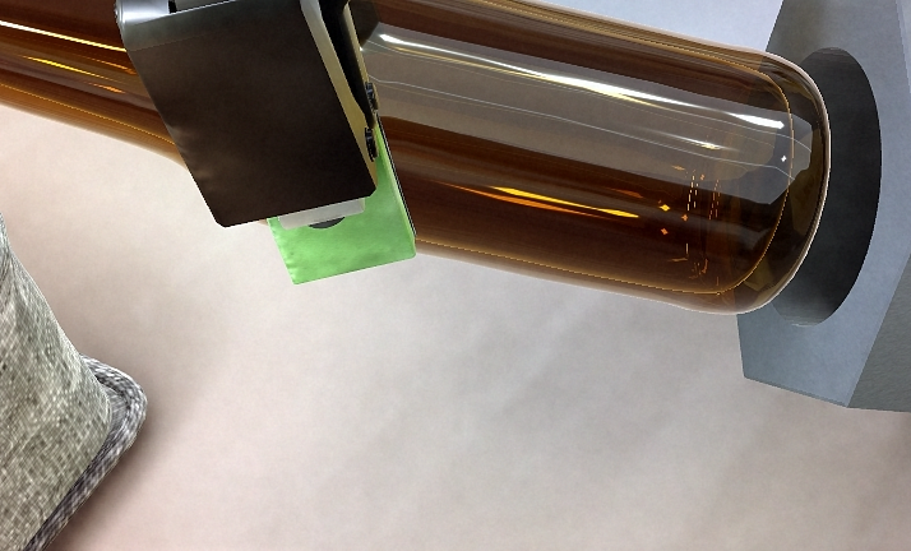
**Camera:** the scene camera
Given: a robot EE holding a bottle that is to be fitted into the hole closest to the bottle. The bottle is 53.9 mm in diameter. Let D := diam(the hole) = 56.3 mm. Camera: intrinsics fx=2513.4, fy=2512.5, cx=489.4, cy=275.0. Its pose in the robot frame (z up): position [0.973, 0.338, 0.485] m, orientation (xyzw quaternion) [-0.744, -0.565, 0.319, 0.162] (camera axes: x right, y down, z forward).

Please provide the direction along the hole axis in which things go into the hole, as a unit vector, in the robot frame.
[0.00, 0.82, -0.57]

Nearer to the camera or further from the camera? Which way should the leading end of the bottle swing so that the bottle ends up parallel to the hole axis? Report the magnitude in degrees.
Nearer, 1°

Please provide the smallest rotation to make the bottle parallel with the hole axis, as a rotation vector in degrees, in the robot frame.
[5, 2, 2]

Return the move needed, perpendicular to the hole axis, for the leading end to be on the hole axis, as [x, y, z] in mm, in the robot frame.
[4.2, 3.6, 5.2]

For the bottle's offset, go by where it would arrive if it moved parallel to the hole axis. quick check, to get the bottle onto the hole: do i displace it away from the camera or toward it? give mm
toward the camera, 7 mm

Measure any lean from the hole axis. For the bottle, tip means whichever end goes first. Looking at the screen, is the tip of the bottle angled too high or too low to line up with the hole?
Too low

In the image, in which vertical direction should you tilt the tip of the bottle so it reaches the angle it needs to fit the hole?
Up

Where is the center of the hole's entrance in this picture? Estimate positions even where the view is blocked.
(814, 187)

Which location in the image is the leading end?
(775, 191)

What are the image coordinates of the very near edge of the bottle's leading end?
(831, 198)

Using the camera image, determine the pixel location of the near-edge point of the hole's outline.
(879, 194)

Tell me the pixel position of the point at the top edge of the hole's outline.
(830, 46)

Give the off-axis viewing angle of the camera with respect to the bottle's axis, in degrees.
64°

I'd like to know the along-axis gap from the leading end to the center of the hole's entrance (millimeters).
5 mm

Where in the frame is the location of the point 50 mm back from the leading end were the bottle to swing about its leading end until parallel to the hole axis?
(543, 166)

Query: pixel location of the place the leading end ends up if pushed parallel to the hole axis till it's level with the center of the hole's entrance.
(797, 193)
